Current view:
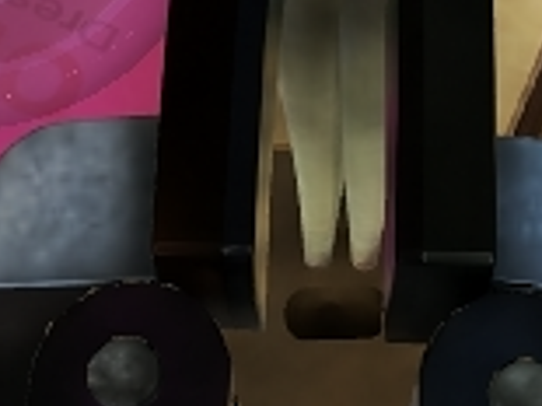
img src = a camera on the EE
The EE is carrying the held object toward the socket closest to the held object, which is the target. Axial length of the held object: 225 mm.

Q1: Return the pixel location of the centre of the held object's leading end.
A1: [341, 259]

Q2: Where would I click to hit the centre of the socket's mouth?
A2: [336, 312]

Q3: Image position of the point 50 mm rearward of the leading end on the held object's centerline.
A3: [343, 176]

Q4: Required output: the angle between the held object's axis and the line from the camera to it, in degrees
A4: 11 degrees

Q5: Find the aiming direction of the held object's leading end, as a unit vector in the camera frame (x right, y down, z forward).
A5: [-0.03, 0.28, 0.96]

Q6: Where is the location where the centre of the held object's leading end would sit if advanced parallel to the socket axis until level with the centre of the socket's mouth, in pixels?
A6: [342, 264]

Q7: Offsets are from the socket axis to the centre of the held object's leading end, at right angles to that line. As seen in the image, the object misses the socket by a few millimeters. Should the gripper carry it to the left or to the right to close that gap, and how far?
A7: To the left, 2 mm

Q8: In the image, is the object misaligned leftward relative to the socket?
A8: No

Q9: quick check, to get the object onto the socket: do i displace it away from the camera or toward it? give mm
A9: toward the camera, 8 mm

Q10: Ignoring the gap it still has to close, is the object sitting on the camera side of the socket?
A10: No

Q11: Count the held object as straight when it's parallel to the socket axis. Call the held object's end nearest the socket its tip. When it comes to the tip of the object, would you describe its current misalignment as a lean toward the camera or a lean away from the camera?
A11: Away

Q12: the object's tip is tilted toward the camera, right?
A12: no

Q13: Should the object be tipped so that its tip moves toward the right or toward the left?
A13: Its tip should move toward the right.

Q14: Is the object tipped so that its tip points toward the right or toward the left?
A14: Its tip points toward the left.
